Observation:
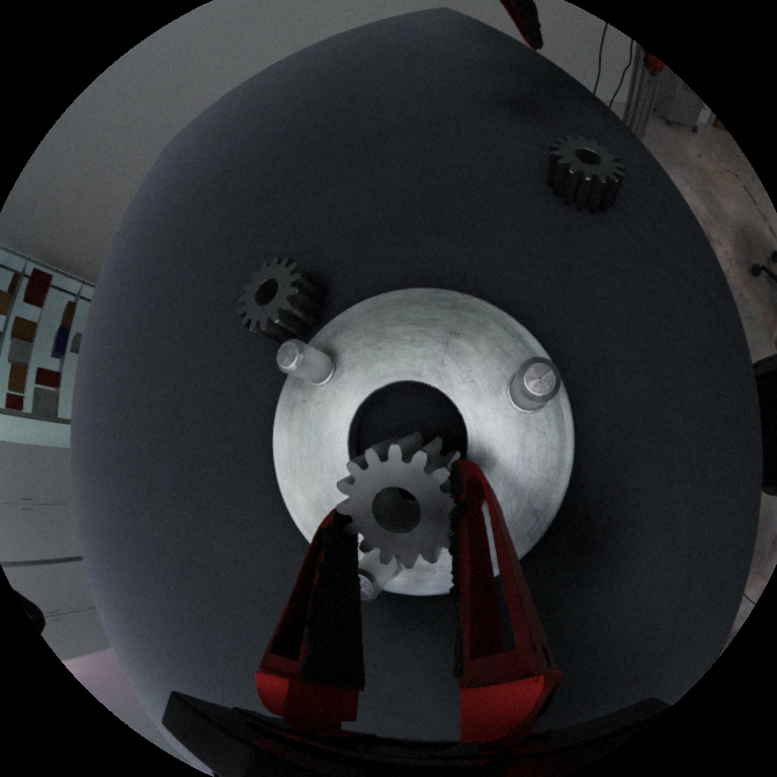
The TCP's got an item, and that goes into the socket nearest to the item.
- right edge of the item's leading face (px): (473, 487)
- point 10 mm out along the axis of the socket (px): (397, 443)
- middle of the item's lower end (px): (417, 486)
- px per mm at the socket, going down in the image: 2.5

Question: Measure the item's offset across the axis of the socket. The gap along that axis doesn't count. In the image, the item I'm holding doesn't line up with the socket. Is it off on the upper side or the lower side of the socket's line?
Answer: lower
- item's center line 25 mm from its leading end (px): (396, 510)
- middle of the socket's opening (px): (404, 442)
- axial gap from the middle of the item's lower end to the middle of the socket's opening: 6 mm
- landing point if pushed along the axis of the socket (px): (420, 484)

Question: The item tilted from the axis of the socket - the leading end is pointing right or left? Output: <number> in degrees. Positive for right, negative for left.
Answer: 2

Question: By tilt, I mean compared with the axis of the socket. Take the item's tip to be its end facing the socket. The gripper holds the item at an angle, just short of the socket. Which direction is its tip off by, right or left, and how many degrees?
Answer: Right, 2 degrees

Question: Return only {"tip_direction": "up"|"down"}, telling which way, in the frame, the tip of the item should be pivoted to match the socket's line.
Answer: {"tip_direction": "down"}

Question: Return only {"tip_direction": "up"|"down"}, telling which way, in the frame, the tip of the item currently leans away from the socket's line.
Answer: {"tip_direction": "up"}
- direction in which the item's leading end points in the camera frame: [0.35, 0.02, 0.94]
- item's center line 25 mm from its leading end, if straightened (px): (398, 499)
